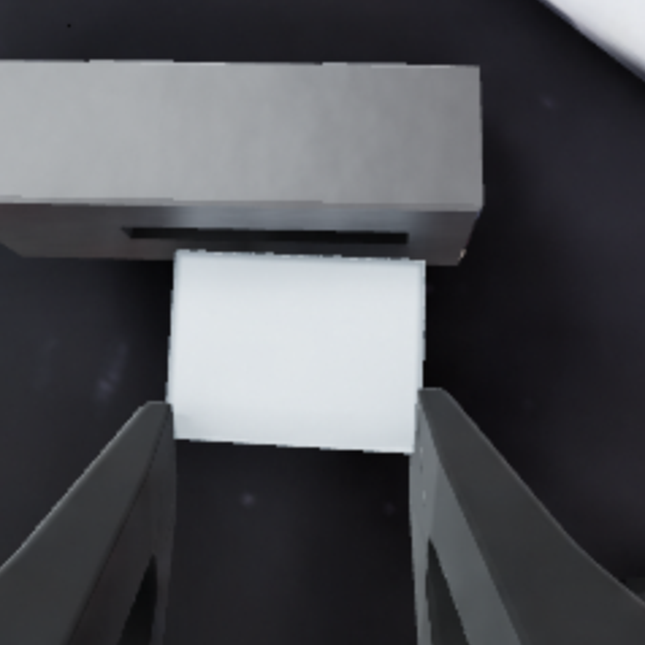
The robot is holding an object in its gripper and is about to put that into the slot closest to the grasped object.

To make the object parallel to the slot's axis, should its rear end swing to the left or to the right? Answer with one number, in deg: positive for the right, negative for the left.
0
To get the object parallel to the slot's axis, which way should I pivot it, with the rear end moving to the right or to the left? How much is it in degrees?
0°
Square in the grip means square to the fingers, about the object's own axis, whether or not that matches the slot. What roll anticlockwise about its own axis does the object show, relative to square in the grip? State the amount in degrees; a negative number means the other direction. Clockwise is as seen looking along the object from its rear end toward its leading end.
8
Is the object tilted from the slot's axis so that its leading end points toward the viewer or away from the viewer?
Toward
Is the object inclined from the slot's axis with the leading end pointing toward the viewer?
Yes
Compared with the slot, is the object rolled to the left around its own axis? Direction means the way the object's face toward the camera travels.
Yes
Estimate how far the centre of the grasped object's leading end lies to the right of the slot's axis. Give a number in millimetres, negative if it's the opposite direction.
3.8
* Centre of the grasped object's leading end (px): (300, 255)
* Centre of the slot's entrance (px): (265, 235)
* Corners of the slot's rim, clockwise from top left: (118, 226), (409, 232), (407, 244), (130, 238)
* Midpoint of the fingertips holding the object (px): (293, 441)
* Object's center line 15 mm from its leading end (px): (294, 396)
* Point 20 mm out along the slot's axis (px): (255, 429)
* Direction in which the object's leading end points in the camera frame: [0.04, -0.99, 0.14]
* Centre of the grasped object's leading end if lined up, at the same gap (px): (265, 250)
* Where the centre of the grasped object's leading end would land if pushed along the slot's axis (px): (300, 241)
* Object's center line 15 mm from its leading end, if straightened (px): (294, 397)
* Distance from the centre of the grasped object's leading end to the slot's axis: 4.4 mm
